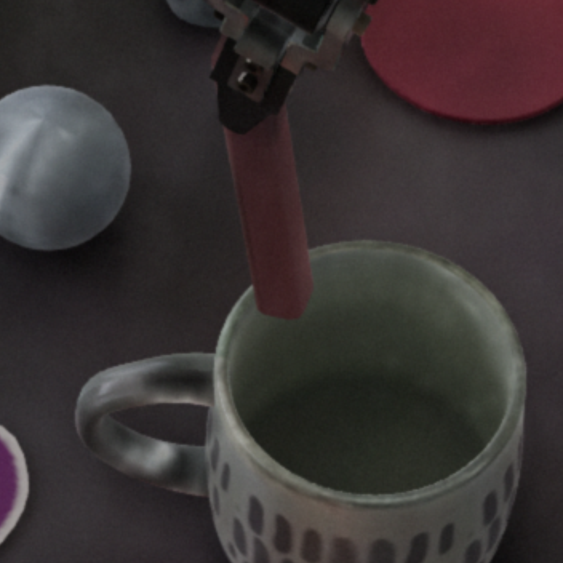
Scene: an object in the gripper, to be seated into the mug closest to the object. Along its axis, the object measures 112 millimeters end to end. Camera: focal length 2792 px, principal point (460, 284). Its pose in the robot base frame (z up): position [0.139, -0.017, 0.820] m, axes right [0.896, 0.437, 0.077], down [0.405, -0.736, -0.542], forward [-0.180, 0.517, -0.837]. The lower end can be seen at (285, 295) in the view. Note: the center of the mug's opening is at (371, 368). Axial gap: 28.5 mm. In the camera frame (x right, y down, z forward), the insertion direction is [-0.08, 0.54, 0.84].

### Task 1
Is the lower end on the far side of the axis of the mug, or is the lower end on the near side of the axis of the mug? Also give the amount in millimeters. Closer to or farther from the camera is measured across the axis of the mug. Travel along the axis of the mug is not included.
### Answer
Far side, 6 mm

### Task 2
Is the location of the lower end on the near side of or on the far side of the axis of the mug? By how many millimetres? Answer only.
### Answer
Far side, 6 mm

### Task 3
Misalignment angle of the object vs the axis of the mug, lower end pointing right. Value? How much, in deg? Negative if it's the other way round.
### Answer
7

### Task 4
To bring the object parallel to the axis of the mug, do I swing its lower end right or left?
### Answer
Left

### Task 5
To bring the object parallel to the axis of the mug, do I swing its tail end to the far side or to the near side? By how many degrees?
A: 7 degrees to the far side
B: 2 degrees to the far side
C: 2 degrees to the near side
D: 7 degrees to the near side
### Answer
C

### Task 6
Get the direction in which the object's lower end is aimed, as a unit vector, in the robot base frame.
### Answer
[0.13, 0.01, -0.99]

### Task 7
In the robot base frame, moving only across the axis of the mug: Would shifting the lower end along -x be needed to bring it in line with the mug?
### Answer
No

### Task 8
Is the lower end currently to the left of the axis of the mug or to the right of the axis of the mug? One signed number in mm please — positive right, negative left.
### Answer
-27

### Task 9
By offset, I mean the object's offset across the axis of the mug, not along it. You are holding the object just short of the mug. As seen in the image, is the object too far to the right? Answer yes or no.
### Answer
No

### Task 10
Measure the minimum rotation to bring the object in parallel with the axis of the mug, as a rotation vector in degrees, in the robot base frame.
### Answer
[-1, 8, 0]

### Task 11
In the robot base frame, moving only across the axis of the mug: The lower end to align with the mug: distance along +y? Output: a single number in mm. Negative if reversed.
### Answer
6

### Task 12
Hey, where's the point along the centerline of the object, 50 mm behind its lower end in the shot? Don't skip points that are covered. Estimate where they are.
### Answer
(267, 192)

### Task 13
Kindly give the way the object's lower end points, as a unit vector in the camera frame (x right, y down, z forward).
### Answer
[0.05, 0.58, 0.81]

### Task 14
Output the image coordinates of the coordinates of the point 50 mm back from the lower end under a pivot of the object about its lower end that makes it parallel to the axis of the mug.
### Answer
(289, 199)

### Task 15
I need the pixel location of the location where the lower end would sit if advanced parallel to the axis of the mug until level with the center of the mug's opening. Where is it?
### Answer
(282, 345)
